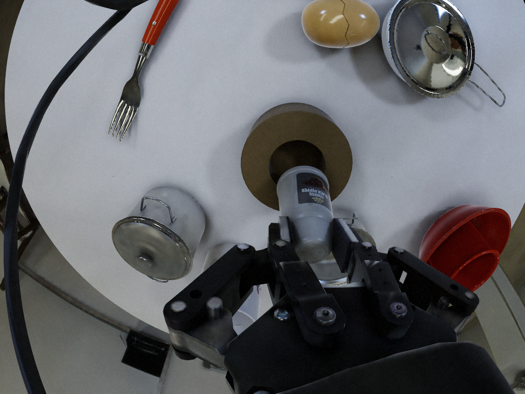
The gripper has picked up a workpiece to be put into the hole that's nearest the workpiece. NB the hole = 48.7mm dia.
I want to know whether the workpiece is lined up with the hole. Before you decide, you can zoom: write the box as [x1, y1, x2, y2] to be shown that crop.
[190, 90, 400, 300]
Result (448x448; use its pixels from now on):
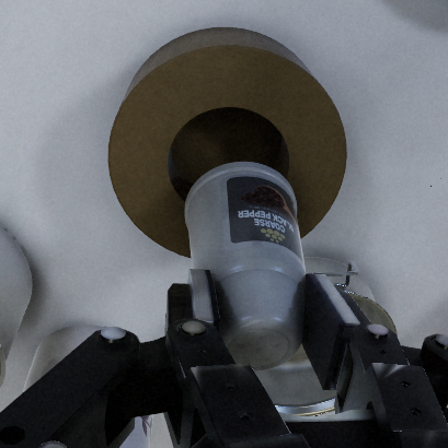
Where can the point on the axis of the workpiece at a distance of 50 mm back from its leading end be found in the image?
(252, 297)
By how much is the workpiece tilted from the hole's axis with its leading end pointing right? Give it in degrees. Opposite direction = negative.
0
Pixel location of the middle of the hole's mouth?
(228, 165)
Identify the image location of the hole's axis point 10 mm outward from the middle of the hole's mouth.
(230, 176)
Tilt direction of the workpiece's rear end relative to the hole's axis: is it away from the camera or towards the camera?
away
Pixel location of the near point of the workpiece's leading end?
(234, 160)
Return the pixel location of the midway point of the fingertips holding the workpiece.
(252, 297)
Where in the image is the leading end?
(240, 207)
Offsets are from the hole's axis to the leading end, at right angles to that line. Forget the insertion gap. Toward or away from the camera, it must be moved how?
Toward the camera
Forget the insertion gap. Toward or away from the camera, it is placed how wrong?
Too far away from the camera
